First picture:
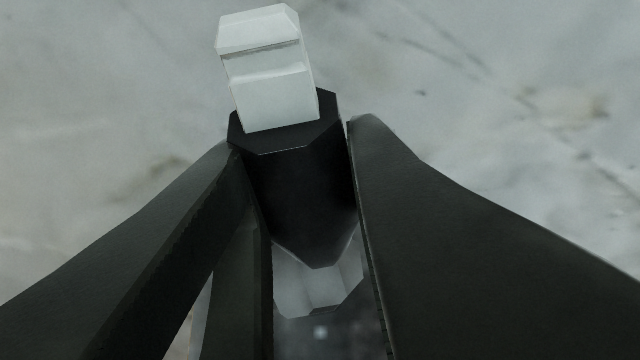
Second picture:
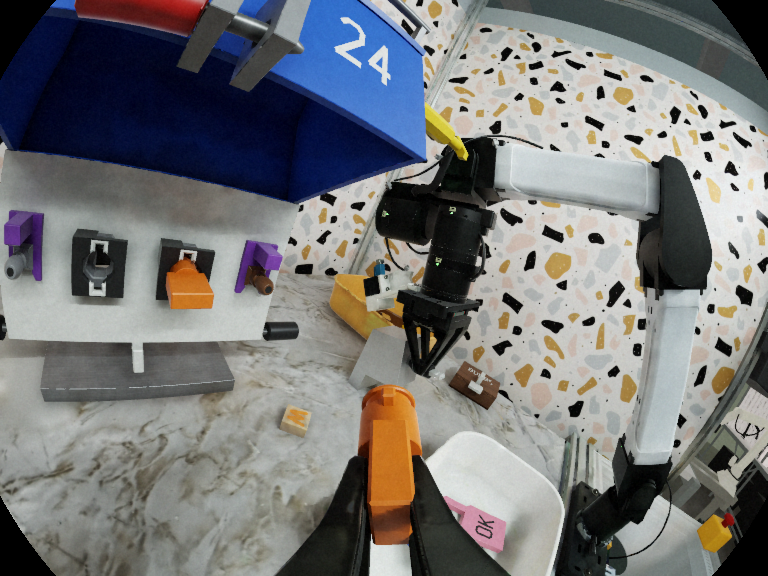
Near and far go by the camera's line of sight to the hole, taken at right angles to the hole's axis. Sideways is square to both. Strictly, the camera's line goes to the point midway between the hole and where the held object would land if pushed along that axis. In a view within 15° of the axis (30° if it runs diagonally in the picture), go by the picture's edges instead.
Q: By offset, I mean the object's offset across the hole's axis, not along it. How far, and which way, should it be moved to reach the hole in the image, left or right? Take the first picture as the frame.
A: 4 mm left
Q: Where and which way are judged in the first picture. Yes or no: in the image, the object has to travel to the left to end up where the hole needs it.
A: Yes
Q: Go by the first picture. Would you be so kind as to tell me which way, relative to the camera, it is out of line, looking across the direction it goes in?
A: Away from the camera
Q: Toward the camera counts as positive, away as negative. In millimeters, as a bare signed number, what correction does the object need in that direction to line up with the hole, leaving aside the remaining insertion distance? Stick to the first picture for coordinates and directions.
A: 2
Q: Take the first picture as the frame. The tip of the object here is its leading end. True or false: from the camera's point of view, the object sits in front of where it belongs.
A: False
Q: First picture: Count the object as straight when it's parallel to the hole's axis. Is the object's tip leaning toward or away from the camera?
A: It's leaning toward the camera.
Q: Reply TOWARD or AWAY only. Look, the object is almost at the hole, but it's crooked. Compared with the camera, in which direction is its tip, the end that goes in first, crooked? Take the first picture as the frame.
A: TOWARD
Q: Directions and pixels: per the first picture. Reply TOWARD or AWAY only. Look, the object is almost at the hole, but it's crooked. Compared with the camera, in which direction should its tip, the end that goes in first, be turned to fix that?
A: AWAY
